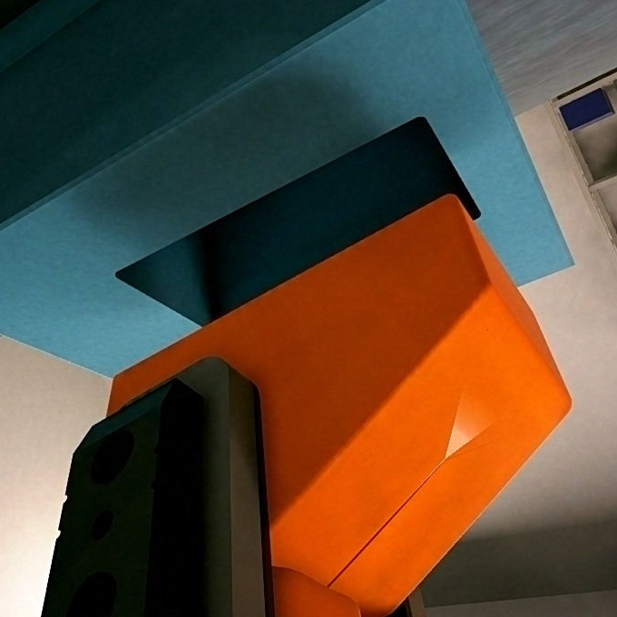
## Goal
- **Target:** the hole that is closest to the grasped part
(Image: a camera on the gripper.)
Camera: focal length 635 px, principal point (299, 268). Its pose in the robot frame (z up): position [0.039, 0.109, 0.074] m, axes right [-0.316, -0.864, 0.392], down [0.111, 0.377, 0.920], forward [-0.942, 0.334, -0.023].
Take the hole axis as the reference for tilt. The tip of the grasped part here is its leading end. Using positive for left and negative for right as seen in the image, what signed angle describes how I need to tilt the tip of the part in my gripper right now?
3°
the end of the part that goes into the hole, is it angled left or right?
right
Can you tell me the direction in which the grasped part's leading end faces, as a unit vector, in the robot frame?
[-0.75, 0.04, -0.66]
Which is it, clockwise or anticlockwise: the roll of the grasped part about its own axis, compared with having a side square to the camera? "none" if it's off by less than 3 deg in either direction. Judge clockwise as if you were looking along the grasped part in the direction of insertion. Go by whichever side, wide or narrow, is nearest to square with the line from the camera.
Anticlockwise
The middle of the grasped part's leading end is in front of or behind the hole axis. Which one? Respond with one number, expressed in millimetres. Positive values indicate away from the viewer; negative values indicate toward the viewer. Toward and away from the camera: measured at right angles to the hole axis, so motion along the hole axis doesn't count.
-6.2
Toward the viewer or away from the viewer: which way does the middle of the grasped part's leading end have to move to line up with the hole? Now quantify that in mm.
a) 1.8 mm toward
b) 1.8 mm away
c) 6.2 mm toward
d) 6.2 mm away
d
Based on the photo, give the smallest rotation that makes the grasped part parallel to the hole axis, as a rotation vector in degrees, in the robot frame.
[-2, -14, 1]
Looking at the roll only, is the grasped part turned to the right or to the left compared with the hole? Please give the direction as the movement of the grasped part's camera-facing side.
Left
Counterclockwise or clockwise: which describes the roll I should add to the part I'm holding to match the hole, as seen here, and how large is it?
Clockwise, 3°.
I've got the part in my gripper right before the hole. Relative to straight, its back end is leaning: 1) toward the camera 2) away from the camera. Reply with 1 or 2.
1
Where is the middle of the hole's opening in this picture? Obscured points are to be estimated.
(298, 245)
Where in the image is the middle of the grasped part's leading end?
(317, 346)
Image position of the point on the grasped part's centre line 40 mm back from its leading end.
(343, 605)
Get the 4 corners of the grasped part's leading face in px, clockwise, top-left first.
(109, 376), (452, 187), (535, 314), (227, 452)
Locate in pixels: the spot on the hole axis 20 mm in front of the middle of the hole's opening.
(314, 335)
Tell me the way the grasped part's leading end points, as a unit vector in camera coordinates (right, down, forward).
[-0.06, -0.68, 0.73]
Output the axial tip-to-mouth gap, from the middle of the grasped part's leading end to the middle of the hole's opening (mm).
25.3 mm
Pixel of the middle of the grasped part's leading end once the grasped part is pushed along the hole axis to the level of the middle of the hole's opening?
(296, 225)
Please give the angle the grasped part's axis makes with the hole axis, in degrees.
14 deg
